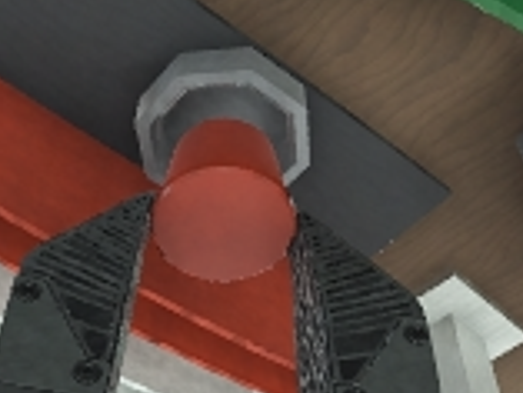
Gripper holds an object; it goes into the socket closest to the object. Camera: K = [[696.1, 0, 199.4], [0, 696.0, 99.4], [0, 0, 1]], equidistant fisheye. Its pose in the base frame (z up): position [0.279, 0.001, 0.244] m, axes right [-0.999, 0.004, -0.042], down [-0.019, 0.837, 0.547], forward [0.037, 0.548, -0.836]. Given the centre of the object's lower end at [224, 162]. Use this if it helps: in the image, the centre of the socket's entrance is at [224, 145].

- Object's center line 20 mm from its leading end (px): [223, 199]
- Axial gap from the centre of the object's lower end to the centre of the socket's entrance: 6.5 mm
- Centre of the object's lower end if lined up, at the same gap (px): [223, 157]
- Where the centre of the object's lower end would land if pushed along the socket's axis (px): [224, 149]
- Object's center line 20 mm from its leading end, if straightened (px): [223, 204]
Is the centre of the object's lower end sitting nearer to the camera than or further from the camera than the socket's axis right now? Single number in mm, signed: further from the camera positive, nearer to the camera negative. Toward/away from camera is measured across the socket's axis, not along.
1.8
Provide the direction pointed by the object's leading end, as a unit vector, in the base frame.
[0.00, 0.09, -1.00]
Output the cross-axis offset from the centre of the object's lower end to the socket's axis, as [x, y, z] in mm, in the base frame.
[0.3, -1.8, 0.0]
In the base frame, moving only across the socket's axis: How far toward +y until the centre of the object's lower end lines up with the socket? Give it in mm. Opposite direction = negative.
-1.8
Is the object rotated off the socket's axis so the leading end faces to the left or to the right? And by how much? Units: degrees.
0°
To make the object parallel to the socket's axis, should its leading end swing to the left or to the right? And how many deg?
0°
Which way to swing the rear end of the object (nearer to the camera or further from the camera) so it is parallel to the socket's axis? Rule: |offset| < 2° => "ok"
Further
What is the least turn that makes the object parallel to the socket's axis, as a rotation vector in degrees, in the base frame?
[-5, 0, 0]
